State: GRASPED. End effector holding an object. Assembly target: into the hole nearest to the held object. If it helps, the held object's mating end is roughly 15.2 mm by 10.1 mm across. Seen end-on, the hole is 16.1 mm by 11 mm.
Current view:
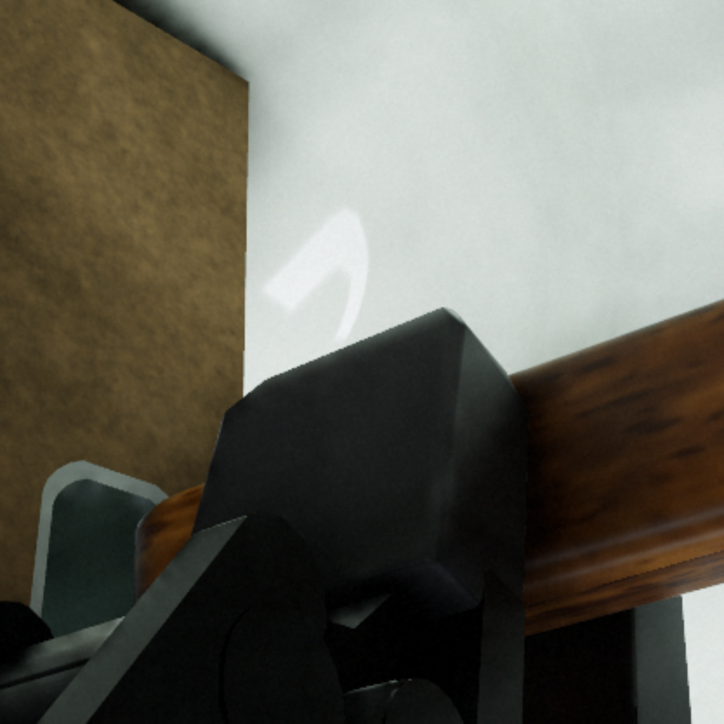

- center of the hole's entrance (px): (111, 589)
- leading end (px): (159, 615)
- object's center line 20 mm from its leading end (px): (380, 547)
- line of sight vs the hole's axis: 38°
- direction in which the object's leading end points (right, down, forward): [-0.81, 0.34, 0.49]
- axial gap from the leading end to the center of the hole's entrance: 1 mm
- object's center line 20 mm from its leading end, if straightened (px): (344, 526)
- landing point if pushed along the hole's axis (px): (148, 620)
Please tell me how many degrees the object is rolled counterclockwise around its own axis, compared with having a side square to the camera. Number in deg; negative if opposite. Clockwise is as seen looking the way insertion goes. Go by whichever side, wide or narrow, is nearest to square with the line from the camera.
-23
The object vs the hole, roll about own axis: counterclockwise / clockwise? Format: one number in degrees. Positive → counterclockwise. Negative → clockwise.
4
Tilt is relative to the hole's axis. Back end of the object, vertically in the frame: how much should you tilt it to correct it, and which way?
7°, up
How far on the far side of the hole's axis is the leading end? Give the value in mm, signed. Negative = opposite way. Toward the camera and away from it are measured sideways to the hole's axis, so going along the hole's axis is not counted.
2
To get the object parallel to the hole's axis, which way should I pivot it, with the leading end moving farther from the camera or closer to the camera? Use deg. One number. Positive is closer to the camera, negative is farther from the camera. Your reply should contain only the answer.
-8
